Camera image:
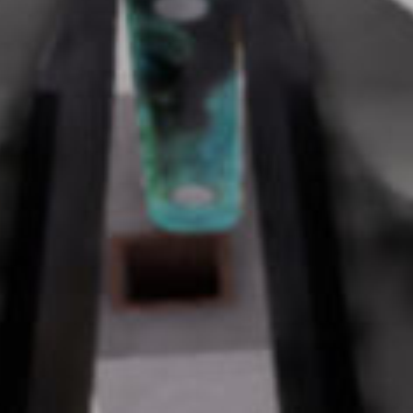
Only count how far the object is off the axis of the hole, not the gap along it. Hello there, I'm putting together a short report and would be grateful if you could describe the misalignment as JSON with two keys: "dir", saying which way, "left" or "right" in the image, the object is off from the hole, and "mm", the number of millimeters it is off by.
{"dir": "right", "mm": 4.5}
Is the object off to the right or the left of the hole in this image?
The right
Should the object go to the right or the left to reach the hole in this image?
The left
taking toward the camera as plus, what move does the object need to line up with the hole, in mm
+1.6 mm
